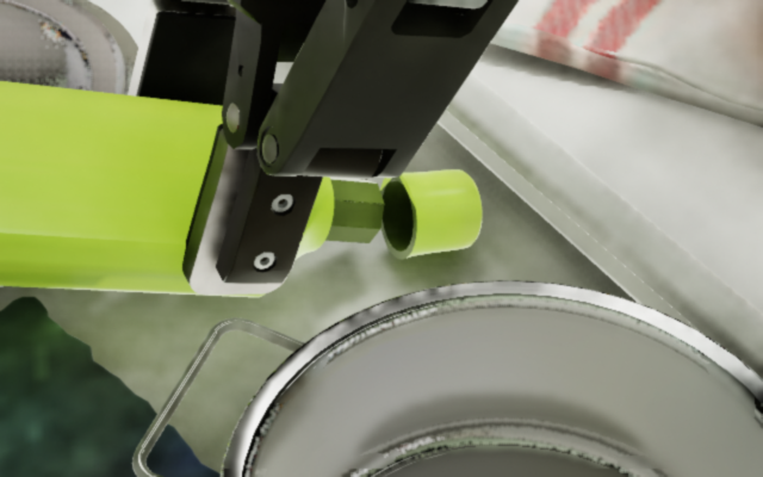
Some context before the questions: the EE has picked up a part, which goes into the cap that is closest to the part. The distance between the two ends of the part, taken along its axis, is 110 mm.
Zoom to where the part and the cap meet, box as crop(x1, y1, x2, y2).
crop(290, 150, 440, 300)
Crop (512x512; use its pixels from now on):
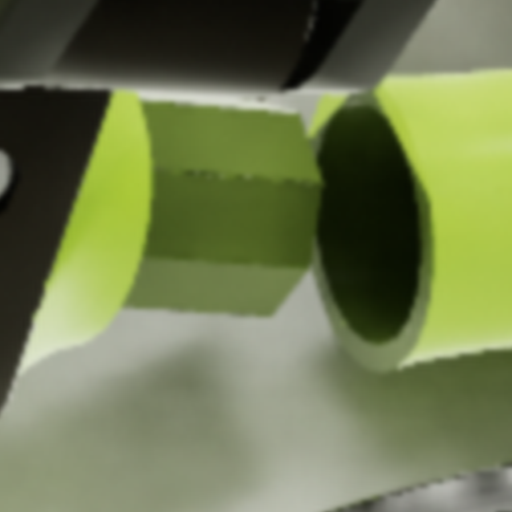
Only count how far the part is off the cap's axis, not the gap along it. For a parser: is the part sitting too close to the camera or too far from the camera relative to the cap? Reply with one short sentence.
It is too far from the camera.
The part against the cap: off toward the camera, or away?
away
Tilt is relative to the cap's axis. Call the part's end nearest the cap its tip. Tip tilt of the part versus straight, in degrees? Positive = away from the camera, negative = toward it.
+6.5°
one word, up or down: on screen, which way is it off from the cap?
up
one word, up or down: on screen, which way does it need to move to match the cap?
down
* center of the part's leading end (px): (265, 208)
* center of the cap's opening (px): (366, 222)
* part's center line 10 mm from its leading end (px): (133, 198)
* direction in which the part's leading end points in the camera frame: [0.86, 0.06, 0.51]
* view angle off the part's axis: 59.7°
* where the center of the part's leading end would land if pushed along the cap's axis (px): (323, 202)
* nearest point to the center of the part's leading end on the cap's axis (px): (307, 229)
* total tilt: 11.1°
